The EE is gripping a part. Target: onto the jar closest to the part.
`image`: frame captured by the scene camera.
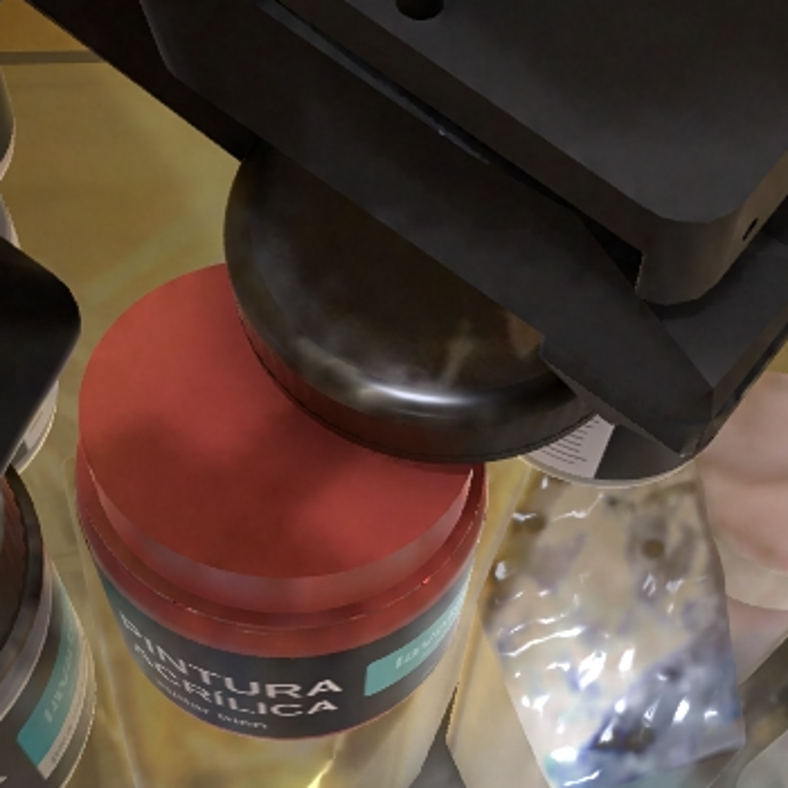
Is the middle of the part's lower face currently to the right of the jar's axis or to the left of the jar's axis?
Right
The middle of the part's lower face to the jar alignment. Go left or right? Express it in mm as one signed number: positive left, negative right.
24.3
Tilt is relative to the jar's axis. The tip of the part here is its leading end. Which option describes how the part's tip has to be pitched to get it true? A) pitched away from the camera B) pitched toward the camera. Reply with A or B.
B
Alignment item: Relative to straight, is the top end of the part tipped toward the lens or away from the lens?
The top end is tipped 7° toward the lens.
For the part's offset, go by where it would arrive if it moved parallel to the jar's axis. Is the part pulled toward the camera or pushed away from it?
pushed
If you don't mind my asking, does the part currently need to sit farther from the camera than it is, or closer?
closer
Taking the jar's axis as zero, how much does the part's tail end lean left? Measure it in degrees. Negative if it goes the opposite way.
5
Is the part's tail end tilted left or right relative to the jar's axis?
Left
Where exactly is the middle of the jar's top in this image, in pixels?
(289, 407)
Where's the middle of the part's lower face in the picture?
(450, 278)
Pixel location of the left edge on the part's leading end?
(235, 263)
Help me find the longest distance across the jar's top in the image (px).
405
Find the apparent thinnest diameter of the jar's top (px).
320
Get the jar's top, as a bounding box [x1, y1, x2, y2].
[75, 256, 480, 578]
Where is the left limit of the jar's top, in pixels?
(77, 387)
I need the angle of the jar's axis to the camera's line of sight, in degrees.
34
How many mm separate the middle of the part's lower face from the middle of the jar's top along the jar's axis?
8.1 mm
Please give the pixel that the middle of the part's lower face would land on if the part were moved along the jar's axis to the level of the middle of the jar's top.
(446, 309)
